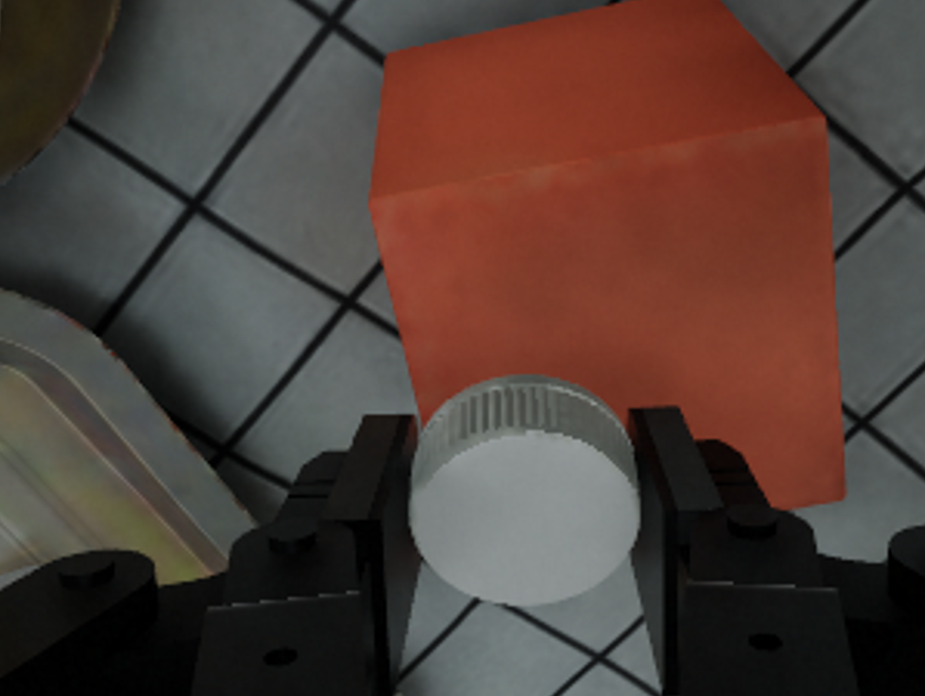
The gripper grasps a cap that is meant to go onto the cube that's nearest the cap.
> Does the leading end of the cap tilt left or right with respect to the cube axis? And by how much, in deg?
Right, 3°

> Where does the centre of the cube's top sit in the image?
(629, 363)

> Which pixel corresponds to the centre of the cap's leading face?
(524, 463)

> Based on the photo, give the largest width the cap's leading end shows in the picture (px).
218 px

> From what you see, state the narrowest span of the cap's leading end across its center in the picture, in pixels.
174 px

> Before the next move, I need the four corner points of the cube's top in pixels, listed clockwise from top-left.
(363, 195), (836, 113), (847, 503), (456, 571)

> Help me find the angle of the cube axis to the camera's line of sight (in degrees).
34°

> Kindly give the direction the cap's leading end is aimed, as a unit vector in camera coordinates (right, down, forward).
[-0.03, -0.48, 0.88]

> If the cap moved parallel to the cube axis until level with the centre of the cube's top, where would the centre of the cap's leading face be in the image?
(512, 369)

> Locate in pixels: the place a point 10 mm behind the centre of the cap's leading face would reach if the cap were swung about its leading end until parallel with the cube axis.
(530, 512)

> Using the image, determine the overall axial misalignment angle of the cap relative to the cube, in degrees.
3°
